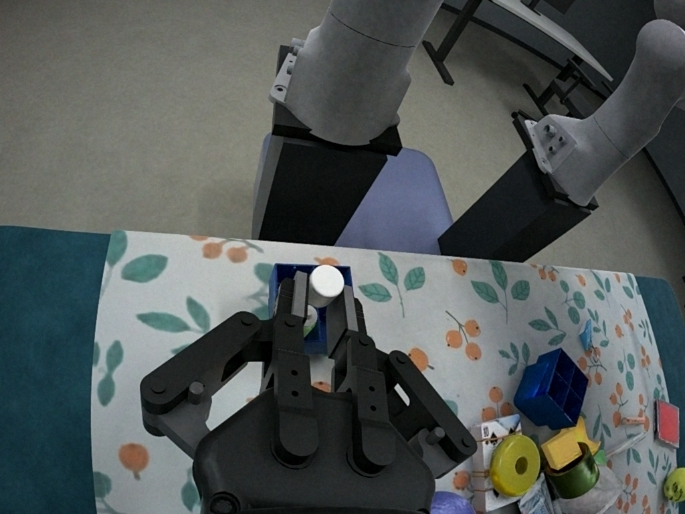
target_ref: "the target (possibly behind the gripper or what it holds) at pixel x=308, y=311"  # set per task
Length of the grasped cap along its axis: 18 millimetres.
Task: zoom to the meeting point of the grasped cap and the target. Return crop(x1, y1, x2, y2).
crop(260, 250, 360, 350)
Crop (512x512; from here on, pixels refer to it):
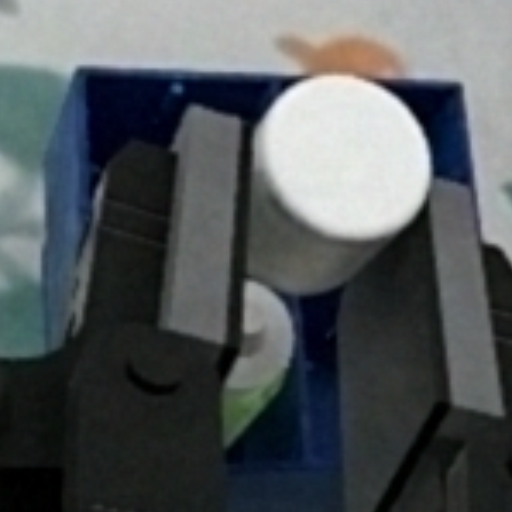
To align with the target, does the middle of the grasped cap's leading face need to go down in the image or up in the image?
up
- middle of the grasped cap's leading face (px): (294, 216)
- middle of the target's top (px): (248, 316)
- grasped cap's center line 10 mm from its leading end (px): (323, 183)
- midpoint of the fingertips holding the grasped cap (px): (297, 253)
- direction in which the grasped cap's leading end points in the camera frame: [-0.36, 0.42, 0.83]
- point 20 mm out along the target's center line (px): (289, 261)
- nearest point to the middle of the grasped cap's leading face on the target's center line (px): (328, 208)
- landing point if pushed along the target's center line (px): (219, 323)
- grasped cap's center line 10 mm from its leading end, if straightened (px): (319, 180)
